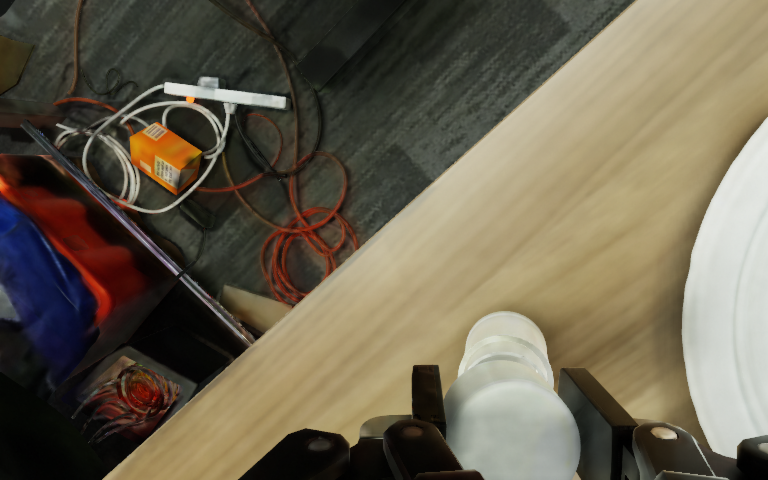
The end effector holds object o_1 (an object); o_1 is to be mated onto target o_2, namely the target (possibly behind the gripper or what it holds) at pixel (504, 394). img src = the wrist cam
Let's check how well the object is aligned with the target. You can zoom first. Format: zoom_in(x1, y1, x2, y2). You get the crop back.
zoom_in(320, 160, 640, 480)
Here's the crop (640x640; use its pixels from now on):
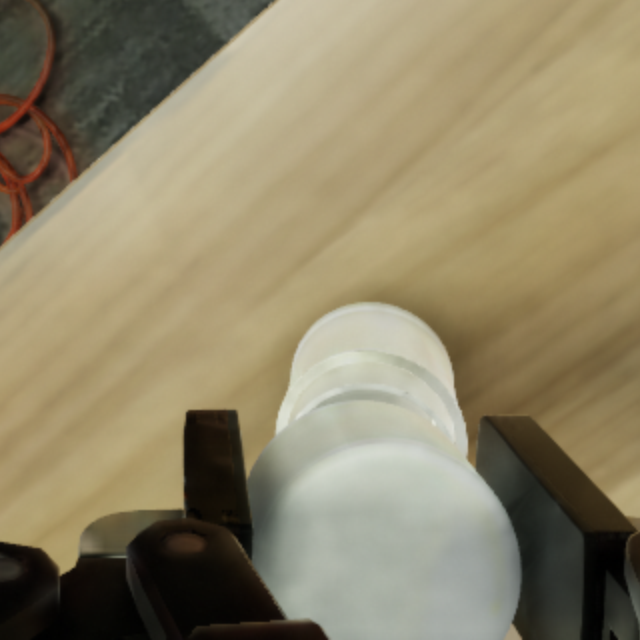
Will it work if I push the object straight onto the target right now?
No. Swing the object's rear end 11° left and 5° away from the camera, pivoting on its leading end. Move the object 1.4 mm right and 8.5 mm away from the camera. Then push it straight on.
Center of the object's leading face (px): [359, 518]
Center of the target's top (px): [369, 469]
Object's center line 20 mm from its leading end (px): [390, 578]
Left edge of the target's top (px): [279, 464]
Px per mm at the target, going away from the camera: 5.7
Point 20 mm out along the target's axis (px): [369, 522]
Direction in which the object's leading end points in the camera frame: [0.01, -0.05, 1.00]
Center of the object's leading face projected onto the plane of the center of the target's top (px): [361, 420]
